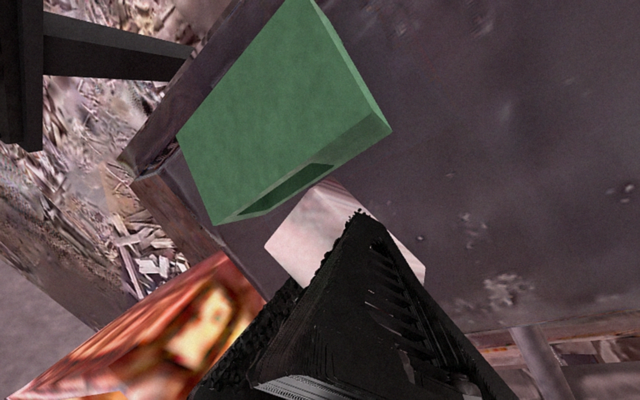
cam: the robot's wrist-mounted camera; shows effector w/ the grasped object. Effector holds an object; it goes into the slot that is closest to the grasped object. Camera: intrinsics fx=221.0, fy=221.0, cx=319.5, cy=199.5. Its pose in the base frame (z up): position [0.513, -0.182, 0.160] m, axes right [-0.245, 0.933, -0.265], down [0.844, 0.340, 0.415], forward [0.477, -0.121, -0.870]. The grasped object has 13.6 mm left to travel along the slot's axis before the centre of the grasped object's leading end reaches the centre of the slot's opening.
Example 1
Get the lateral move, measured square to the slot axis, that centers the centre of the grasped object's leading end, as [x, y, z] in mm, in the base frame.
[0.4, 0.0, -0.6]

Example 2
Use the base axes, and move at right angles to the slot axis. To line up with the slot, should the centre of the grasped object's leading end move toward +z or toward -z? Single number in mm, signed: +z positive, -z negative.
-0.6

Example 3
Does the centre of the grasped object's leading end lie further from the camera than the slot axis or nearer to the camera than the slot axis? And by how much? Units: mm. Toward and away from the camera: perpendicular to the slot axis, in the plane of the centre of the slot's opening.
Can't tell exactly from this view: somewhere between 5.0 mm nearer and 6.0 mm further. I'd look again from closer, or from another side.

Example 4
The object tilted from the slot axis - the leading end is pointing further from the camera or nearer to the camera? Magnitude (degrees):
nearer, 1°

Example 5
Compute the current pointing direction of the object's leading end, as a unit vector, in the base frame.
[-0.38, -0.91, -0.18]

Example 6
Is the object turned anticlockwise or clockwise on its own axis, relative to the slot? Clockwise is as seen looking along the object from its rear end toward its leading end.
anticlockwise

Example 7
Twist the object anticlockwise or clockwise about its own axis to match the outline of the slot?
clockwise

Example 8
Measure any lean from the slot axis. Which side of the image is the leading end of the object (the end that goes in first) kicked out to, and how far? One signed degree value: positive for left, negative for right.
19°

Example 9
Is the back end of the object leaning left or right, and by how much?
Right, 19°

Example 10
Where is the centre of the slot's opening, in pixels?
[285, 190]

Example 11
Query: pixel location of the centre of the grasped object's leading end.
[295, 212]

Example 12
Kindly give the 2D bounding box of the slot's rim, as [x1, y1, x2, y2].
[235, 162, 335, 216]

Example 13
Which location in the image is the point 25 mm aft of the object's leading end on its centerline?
[326, 244]

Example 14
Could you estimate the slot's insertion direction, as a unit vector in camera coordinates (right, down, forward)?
[-0.44, -0.89, 0.14]

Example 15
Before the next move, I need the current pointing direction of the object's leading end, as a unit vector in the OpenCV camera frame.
[-0.71, -0.70, 0.08]

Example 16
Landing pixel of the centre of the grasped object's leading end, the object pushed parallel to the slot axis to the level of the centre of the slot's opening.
[284, 190]
